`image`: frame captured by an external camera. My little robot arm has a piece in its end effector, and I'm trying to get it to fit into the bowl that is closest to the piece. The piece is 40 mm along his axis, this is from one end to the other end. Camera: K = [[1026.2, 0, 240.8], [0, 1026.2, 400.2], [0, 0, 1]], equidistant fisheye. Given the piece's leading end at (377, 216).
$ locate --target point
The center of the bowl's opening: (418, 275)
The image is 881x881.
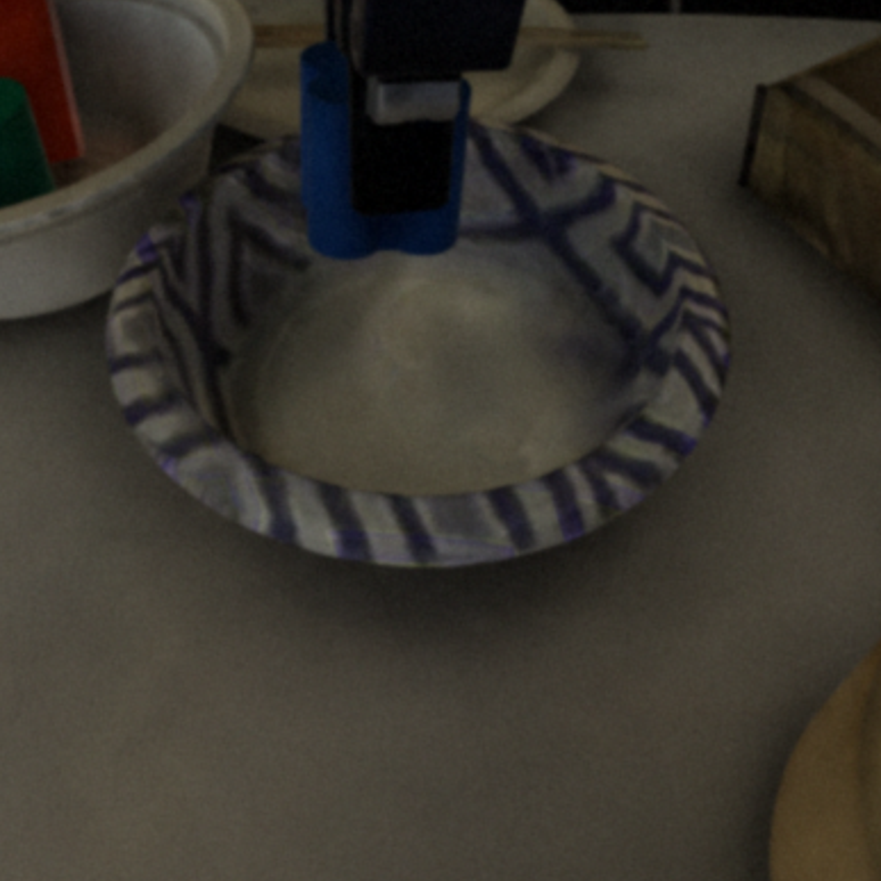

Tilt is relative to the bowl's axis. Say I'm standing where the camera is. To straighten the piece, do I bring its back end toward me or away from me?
Toward
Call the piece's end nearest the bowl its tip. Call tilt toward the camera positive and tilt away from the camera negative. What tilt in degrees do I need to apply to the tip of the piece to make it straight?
-6.9°
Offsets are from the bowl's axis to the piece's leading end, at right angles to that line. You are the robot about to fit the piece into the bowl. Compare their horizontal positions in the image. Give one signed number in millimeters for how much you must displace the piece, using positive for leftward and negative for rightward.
-10 mm
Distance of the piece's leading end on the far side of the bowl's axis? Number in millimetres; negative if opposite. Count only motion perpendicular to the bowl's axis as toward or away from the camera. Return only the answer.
16
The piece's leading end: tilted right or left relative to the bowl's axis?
Left
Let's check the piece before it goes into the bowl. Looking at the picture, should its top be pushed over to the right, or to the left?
Left
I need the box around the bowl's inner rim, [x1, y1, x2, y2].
[154, 125, 683, 495]
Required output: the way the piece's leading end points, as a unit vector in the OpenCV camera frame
[0.05, 0.73, 0.68]
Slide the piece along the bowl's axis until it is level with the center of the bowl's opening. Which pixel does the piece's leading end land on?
(378, 232)
